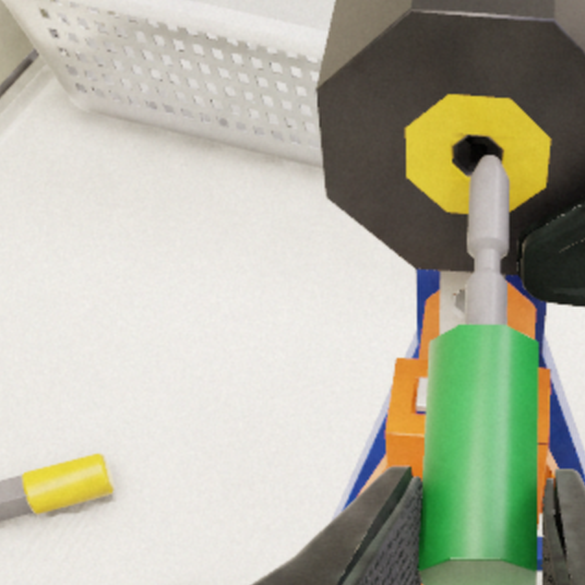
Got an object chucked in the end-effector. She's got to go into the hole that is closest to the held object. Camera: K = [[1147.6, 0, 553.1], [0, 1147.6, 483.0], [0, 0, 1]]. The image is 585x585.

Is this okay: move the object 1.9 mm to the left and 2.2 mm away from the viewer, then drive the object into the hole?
Not yet. Tilt the object's rear end 13° toward the viewer, pivoting on its leading end. Then make that move, and guide it straight in.
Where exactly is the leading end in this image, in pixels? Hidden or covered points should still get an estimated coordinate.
(490, 160)
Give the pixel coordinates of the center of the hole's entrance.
(477, 157)
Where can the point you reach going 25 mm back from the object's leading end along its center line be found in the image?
(486, 300)
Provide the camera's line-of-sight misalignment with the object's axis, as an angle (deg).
51
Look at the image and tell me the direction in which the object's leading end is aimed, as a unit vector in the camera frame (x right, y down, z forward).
[0.00, -0.92, 0.40]
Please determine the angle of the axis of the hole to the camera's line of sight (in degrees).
37
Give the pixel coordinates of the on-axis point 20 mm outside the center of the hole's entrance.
(472, 244)
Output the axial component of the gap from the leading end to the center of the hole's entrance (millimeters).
3.2
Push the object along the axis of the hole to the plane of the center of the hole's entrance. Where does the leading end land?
(490, 146)
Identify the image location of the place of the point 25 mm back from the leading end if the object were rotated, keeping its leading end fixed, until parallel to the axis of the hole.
(484, 273)
